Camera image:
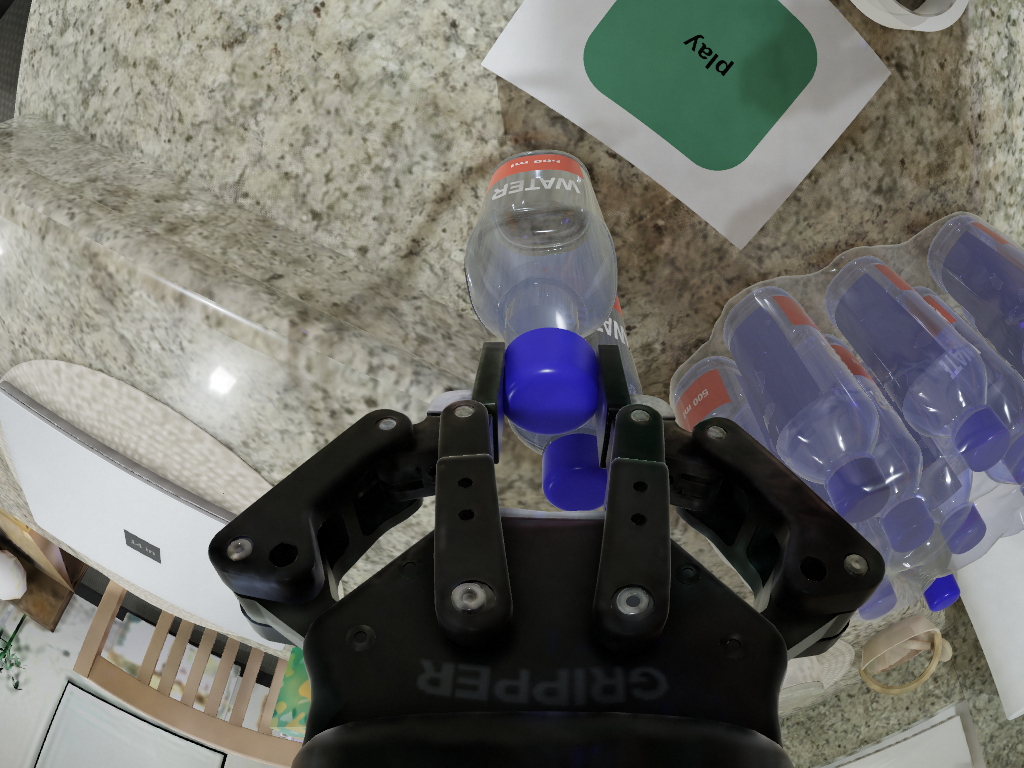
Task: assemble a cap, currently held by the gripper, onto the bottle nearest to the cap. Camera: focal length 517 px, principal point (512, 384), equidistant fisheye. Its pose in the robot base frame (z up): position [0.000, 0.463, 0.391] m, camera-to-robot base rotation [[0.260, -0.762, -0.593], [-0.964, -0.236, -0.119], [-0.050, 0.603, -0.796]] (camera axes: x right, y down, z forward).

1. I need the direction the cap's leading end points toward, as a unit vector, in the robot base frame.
[0.11, 0.02, -0.99]
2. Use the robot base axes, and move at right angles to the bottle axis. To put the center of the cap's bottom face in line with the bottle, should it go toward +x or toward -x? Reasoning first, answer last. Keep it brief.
Move to the right ≈ -2.6 mm, along [0.30, -0.95, 0.00]
Move away from the viewer ≈ -5.9 mm, along [-0.95, -0.30, 0.00]
x: -2.6 × 0.3 + -5.9 × -0.95 = 4.8 mm
Answer: +x
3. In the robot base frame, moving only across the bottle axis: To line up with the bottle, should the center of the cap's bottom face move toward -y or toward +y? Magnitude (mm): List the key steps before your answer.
Move to the right ≈ -2.6 mm, along [0.30, -0.95, 0.00]
Move away from the viewer ≈ -5.9 mm, along [-0.95, -0.30, 0.00]
y: -2.6 × -0.95 + -5.9 × -0.3 = 4.2 mm
Answer: 4.2 mm +y
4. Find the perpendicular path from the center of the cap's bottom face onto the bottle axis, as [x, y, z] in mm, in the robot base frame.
[4.8, 4.2, 0.0]
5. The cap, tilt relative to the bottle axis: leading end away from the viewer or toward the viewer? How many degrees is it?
6° toward
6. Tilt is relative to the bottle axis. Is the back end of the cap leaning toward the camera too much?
No
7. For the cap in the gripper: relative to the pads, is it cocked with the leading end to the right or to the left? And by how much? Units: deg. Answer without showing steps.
0°
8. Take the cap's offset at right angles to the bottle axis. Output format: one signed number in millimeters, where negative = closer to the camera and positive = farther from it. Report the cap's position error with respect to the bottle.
5.9
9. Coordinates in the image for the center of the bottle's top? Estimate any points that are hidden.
(541, 338)
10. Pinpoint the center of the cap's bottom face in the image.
(549, 364)
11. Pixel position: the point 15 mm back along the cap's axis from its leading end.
(549, 396)
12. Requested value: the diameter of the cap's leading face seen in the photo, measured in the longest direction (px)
94
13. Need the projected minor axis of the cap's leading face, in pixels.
71
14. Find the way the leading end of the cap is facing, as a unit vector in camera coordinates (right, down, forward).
[0.05, -0.69, 0.73]
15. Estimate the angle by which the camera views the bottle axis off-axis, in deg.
32
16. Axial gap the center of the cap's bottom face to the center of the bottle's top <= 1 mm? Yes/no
no
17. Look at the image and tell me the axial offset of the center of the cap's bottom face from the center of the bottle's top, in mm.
6.5
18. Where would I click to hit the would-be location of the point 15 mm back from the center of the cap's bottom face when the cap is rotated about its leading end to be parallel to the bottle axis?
(550, 392)
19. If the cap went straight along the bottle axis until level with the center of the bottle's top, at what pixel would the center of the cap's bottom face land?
(549, 353)
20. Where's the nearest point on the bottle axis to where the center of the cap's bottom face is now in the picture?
(541, 349)
